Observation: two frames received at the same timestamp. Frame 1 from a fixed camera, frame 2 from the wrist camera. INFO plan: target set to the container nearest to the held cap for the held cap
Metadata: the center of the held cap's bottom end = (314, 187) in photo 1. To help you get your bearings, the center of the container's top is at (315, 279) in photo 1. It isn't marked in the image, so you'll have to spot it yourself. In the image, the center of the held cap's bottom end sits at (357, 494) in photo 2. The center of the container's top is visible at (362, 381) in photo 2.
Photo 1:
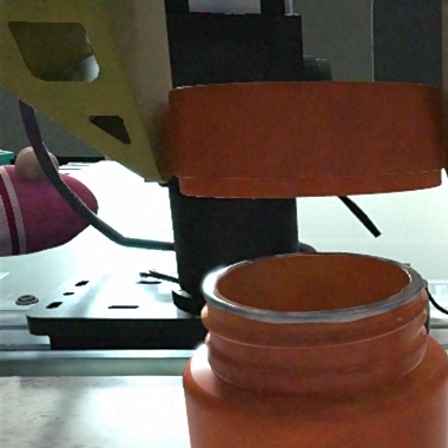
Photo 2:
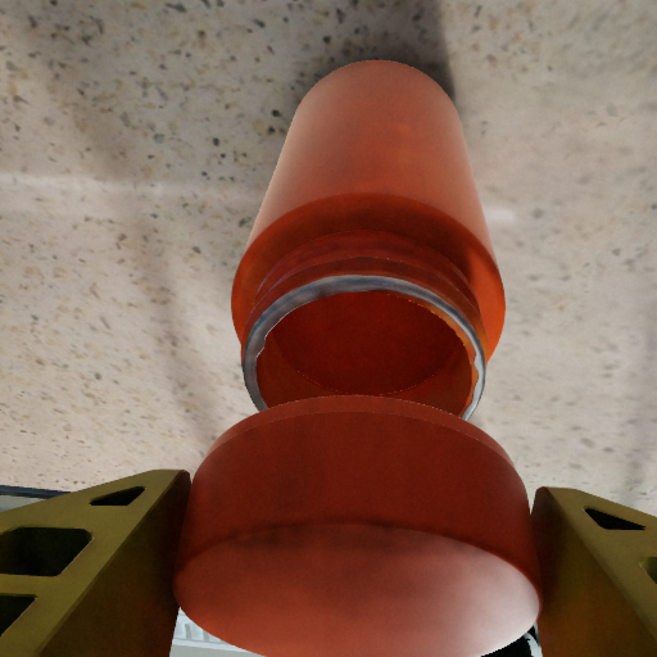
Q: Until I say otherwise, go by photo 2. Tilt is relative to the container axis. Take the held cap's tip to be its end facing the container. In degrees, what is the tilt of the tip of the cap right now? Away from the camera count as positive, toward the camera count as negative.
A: -7°

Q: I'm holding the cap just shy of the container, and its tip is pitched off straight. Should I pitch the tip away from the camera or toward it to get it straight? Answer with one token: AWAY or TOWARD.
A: AWAY

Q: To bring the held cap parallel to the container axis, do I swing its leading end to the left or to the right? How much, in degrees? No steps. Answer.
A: right, 2 deg

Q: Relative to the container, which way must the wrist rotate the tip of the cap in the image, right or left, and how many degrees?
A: Right, 2 degrees

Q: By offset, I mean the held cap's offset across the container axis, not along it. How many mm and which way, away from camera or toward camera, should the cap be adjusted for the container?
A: 10.0 mm toward the camera.

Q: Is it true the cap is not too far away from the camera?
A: No
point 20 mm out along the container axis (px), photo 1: (310, 173)
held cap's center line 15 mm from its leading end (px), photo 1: (309, 107)
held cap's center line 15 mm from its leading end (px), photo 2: (355, 589)
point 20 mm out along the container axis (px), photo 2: (357, 476)
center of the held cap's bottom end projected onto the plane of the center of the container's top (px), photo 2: (360, 423)
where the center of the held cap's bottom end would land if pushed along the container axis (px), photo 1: (318, 264)
